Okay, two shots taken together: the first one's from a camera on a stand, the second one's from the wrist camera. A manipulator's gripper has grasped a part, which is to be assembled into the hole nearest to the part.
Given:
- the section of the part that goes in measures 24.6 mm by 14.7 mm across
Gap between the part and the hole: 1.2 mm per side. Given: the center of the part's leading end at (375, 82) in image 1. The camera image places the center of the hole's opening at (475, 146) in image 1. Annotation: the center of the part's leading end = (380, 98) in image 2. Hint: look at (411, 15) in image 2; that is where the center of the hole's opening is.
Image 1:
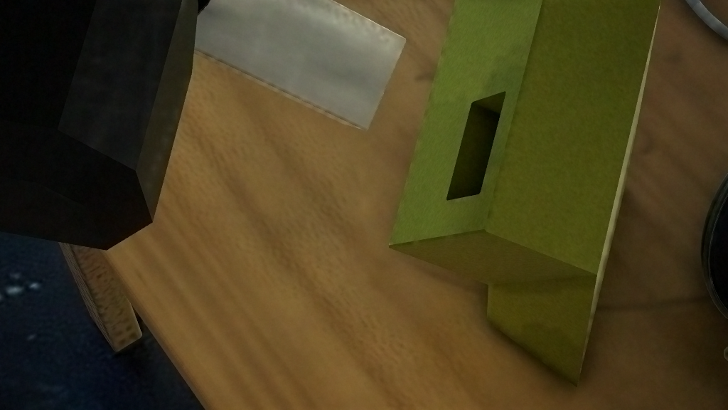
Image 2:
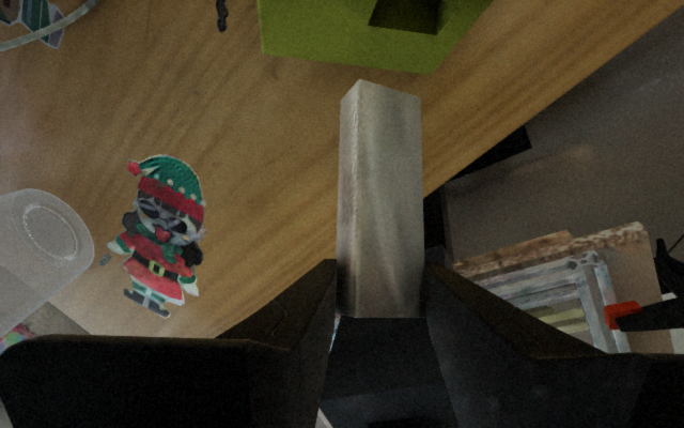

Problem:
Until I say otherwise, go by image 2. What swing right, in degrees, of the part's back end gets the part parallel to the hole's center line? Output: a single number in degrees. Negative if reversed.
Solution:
-1

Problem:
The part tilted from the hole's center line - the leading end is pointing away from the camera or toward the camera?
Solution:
away

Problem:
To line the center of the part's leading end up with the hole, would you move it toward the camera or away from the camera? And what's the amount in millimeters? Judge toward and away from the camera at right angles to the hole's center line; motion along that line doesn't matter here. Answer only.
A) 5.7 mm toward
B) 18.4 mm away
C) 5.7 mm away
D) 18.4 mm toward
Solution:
A

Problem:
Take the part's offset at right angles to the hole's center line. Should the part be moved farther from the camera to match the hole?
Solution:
No

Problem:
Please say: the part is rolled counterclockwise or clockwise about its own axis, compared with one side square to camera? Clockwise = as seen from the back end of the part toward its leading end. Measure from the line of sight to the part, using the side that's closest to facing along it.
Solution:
clockwise

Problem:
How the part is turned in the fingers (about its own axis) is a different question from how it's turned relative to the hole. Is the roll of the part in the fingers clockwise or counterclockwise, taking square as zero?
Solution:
clockwise

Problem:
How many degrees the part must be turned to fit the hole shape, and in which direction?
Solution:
14° counterclockwise
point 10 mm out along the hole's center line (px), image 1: (441, 132)
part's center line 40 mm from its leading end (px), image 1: (236, 13)
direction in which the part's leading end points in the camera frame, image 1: [0.81, 0.36, 0.46]
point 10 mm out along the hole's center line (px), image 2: (411, 42)
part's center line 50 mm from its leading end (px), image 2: (379, 237)
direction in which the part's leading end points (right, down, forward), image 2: [0.03, -0.97, 0.23]
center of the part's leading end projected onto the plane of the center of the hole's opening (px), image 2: (381, 27)
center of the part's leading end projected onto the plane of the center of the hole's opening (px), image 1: (466, 121)

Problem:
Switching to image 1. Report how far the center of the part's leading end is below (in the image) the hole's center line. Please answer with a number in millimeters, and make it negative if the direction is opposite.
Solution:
-4.9

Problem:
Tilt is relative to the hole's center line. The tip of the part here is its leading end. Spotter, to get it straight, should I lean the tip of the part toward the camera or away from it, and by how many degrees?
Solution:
Toward the camera, 6°

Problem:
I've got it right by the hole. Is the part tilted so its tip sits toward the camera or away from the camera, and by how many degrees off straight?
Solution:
Tip away from the camera, 6°
